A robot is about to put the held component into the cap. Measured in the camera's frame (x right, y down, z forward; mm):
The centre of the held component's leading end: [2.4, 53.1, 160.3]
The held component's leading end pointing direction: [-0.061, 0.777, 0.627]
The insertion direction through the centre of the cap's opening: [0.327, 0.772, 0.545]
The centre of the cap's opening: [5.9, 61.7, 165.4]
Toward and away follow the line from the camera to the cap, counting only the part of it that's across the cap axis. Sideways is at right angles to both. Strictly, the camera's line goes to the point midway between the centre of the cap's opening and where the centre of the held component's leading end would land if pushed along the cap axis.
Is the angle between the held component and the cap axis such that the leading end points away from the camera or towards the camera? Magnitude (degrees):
13 degrees away
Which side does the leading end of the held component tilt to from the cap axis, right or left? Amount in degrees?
19 degrees left
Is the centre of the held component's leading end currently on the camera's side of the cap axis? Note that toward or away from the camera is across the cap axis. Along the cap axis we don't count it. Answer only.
No
